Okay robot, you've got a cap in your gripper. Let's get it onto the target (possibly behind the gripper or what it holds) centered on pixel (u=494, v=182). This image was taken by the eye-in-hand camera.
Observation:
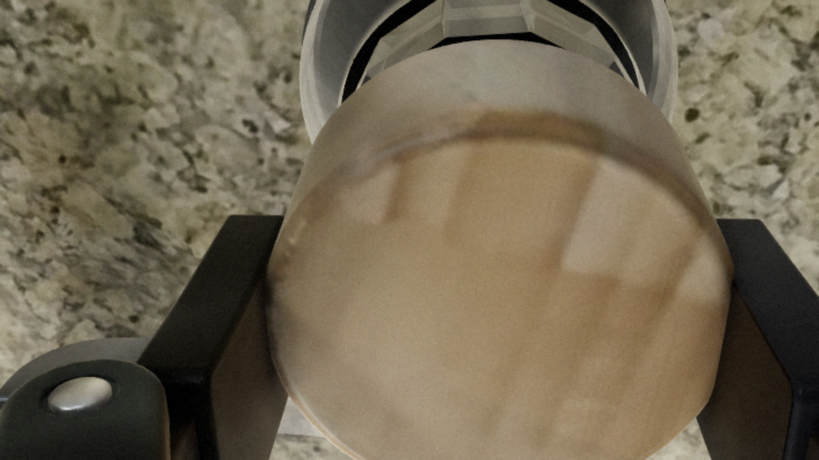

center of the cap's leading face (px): (492, 227)
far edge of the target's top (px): (506, 328)
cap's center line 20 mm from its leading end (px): (495, 323)
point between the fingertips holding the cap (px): (491, 284)
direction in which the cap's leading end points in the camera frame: [0.07, -0.51, 0.86]
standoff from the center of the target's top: 5.7 mm
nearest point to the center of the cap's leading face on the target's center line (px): (496, 198)
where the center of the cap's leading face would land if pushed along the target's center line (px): (491, 210)
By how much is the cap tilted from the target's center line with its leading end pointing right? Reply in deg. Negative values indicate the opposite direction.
2
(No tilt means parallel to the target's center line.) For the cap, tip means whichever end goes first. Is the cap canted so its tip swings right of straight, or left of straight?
Right
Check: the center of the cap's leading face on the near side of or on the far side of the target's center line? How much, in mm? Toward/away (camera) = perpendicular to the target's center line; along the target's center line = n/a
far side, 3.9 mm
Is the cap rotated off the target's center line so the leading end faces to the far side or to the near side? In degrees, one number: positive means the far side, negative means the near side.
-8
